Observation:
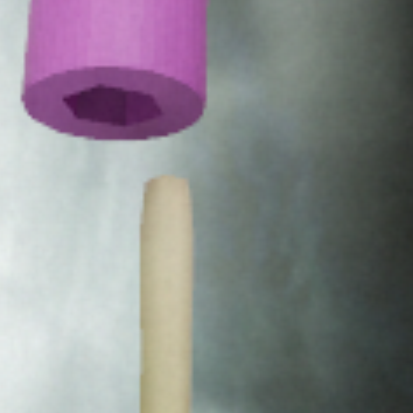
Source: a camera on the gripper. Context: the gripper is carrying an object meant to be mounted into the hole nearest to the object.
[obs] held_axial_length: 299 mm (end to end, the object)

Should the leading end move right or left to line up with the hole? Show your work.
Leading end at (167, 177), hole at (113, 106)
Gap along the axis ≈ 5.2 mm
Pushed straight in, it lands at (168, 139)
Its miss has a component of 56.9 px right
Scale that way ≈ 8.1 px/mm
Offset = 56.9 / 8.1 = 7.0 mm
Answer: left
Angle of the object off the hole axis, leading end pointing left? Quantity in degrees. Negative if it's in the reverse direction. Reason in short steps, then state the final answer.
Leading end at (167, 177)
20 mm back along its center line: (166, 323)
If it were straight, that would be at (162, 330)
The difference has a component of 2.6 px right
At about 8.26 px/mm, that's 2.6 / 8.26 = 0.3 mm
Its rear end leans asin(0.3 / 20) = 1° that way, so its leading end points left
Answer: 1
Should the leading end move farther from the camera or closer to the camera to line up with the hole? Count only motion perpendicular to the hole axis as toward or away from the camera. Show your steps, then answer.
Leading end at (167, 177), hole at (113, 106)
Gap along the axis ≈ 5.2 mm
Pushed straight in, it lands at (168, 139)
Its miss has a component of 31.0 px farther from the camera
Scale that way ≈ 3.19 px/mm
Offset = 31.0 / 3.19 = 9.7 mm
Answer: closer
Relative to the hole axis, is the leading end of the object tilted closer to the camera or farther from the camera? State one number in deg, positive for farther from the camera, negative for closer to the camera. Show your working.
Leading end at (167, 177)
20 mm back along its center line: (166, 323)
If it were straight, that would be at (162, 330)
The difference has a component of 5.2 px closer to the camera
At about 1.77 px/mm, that's 5.2 / 1.77 = 2.9 mm
Its rear end leans asin(2.9 / 20) = 8° that way, so its leading end points farther from the camera
Answer: 8
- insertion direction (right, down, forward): [0.02, -1.00, 0.08]
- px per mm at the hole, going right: 8.4
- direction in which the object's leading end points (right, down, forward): [0.00, -0.98, 0.22]
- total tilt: 9°
